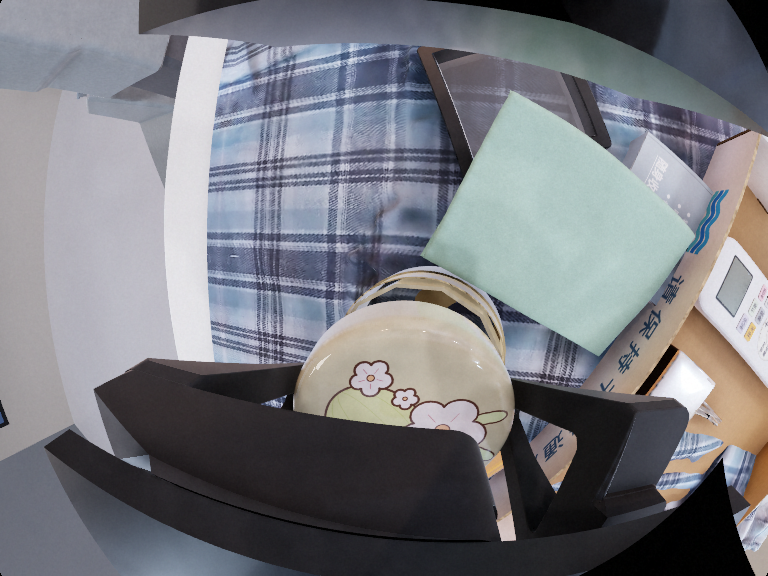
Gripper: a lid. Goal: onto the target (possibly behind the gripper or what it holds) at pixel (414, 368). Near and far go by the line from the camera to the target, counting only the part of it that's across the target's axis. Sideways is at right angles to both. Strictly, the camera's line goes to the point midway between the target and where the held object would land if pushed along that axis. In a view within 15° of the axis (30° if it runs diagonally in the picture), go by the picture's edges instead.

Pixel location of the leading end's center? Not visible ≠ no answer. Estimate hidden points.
(404, 397)
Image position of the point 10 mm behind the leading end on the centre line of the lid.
(403, 413)
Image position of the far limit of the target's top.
(382, 429)
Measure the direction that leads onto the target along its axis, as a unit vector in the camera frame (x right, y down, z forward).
[0.29, -0.17, 0.94]
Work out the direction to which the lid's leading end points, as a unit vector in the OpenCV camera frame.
[0.07, -0.27, 0.96]
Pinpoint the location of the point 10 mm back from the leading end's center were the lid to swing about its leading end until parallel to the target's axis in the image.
(397, 411)
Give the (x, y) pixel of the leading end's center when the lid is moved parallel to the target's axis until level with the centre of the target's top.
(411, 382)
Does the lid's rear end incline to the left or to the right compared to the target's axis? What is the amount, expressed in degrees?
14° right
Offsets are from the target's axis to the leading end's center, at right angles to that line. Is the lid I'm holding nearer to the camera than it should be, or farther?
It's farther than it should be.
